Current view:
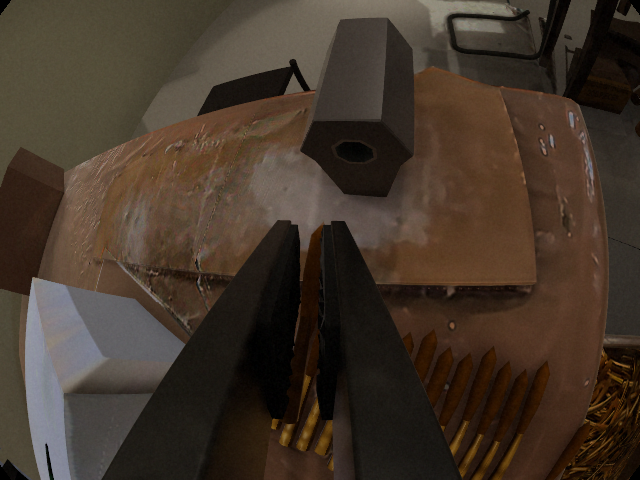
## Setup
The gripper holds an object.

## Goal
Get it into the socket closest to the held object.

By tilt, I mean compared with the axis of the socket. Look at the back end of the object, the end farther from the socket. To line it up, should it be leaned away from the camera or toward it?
Toward it
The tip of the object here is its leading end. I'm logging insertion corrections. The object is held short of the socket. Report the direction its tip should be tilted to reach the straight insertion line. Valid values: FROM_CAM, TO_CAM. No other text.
FROM_CAM
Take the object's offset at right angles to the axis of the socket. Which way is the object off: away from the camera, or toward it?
away
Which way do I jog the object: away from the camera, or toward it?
toward
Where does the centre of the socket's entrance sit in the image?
(354, 152)
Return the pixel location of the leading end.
(323, 221)
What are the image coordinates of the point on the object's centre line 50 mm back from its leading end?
(295, 375)
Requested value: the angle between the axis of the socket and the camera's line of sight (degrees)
58°
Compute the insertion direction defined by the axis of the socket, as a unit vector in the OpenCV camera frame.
[0.18, -0.96, 0.22]
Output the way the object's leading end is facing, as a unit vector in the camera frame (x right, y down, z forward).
[0.17, -0.97, 0.14]
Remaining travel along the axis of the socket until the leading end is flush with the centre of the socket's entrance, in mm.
21.6 mm
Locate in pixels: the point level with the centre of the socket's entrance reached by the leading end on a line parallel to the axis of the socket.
(334, 162)
